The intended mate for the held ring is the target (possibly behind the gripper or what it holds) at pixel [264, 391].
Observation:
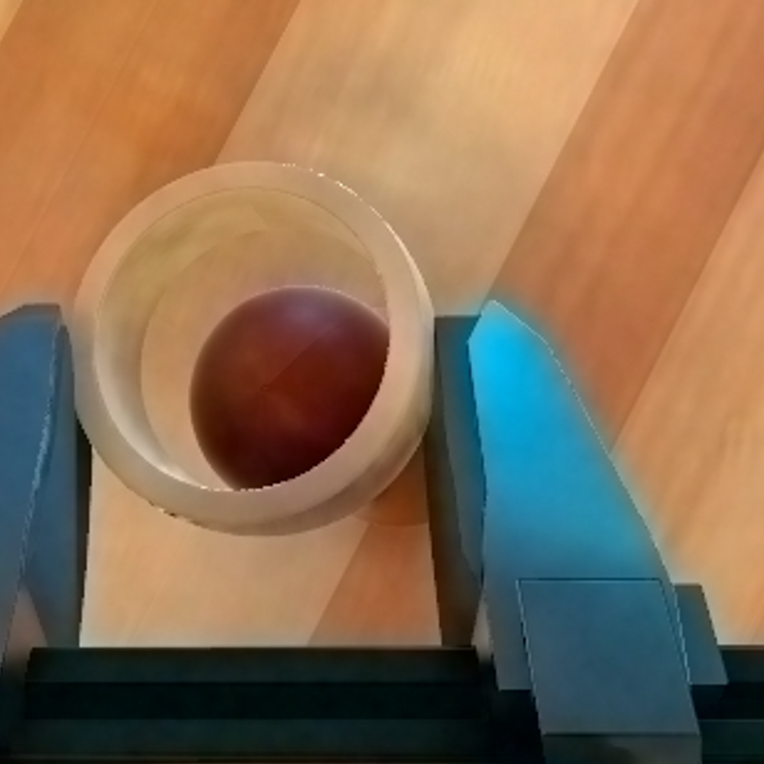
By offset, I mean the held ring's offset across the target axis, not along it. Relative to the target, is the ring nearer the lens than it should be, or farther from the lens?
Nearer

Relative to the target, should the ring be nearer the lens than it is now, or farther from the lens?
Farther

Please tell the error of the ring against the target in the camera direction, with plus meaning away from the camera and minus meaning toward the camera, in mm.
-1.4 mm

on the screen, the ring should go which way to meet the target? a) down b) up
a

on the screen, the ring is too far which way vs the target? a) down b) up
b

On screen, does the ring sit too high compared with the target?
Yes

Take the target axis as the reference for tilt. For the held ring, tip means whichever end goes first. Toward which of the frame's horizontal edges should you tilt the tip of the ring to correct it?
Toward the top edge

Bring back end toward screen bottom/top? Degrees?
Toward screen bottom, 8°

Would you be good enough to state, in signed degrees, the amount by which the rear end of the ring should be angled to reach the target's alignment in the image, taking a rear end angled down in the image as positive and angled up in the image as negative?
+8°

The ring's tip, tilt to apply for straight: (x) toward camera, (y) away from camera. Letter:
x

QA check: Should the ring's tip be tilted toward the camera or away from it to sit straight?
The tip should be tilted 3° toward the camera.
